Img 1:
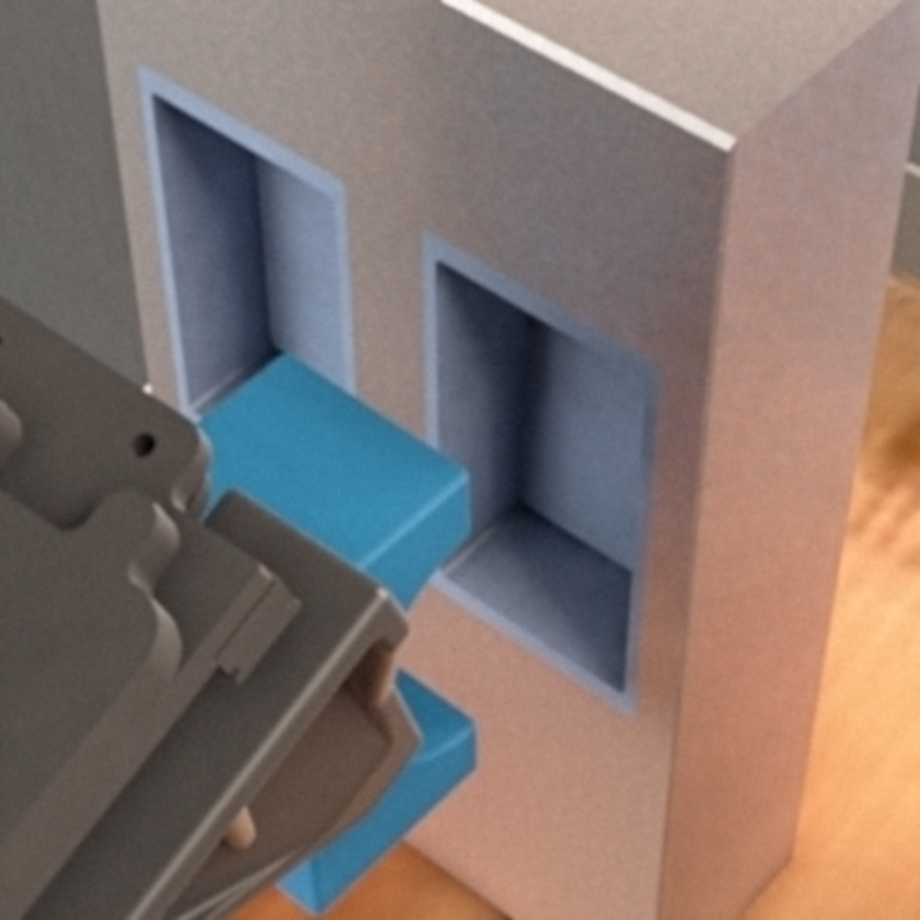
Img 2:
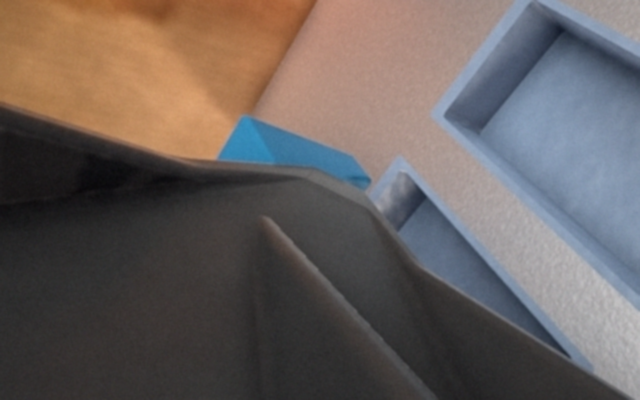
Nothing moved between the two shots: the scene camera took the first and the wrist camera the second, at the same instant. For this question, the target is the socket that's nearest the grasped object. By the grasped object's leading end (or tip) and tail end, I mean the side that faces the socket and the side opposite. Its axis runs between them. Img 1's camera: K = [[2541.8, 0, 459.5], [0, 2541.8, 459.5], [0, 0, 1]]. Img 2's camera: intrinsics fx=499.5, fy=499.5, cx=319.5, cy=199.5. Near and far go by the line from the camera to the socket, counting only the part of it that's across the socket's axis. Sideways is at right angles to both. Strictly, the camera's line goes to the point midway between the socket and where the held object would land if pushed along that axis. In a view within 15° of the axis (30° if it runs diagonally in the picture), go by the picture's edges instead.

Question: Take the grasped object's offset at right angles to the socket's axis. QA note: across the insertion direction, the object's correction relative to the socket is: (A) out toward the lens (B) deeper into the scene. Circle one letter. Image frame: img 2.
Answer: B
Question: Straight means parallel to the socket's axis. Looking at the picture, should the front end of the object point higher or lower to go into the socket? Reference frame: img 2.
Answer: higher
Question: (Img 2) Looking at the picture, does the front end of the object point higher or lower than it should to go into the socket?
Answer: lower
